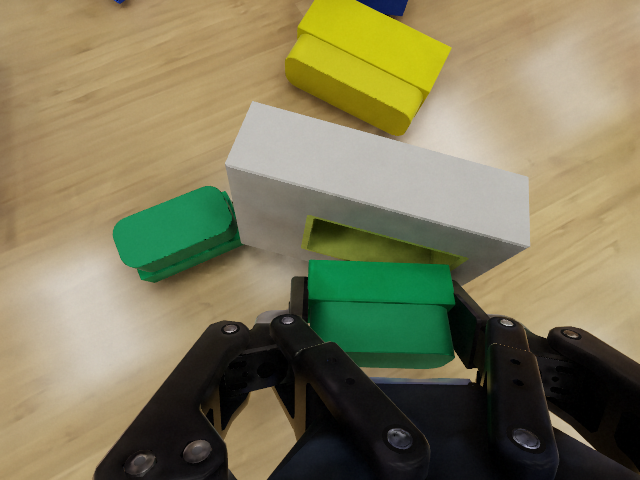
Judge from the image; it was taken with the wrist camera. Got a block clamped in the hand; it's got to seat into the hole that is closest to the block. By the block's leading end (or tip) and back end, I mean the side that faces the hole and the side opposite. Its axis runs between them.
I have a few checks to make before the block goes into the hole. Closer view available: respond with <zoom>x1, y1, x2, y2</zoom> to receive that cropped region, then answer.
<zoom>220, 160, 490, 430</zoom>
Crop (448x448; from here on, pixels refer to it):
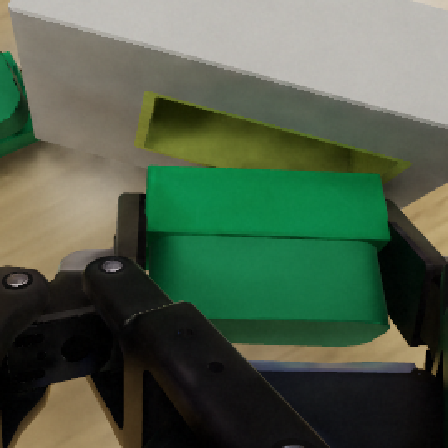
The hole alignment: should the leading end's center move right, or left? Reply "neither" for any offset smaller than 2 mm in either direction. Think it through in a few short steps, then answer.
Leading end at [254, 194], hole at [260, 154]
Gap along the axis ≈ 11.1 mm
Pushed straight in, it lands at [260, 159]
Its miss has a component of 1.8 px right
Scale that way ≈ 3.44 px/mm
Offset = 1.8 / 3.44 = 0.5 mm
Answer: neither
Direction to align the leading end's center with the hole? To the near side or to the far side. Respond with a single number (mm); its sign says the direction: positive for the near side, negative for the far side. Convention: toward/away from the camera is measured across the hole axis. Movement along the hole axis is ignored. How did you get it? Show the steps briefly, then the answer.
Leading end at [254, 194], hole at [260, 154]
Gap along the axis ≈ 11.1 mm
Pushed straight in, it lands at [260, 159]
Its miss has a component of 5.5 px to the far side
Scale that way ≈ 1.42 px/mm
Offset = 5.5 / 1.42 = 3.9 mm
Answer: 3.9
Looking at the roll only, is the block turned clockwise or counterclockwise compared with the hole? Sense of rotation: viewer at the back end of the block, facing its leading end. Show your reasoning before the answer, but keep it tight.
Across its leading end, its midline runs from [146, 190] to [362, 197]
Matched to the hole, that would run from [147, 185] to [358, 202]
So it's rolled about 6° counterclockwise
Answer: counterclockwise
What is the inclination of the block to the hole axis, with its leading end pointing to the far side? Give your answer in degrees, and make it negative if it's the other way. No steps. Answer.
5
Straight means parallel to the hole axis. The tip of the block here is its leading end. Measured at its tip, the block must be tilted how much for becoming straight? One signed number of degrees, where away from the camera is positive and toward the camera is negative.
-5°
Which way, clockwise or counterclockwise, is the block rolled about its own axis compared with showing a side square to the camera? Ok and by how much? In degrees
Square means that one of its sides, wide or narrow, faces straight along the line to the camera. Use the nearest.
clockwise, 11 degrees
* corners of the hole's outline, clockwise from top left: [155, 96], [399, 162], [346, 201], [143, 147]
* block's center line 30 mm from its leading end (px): [261, 297]
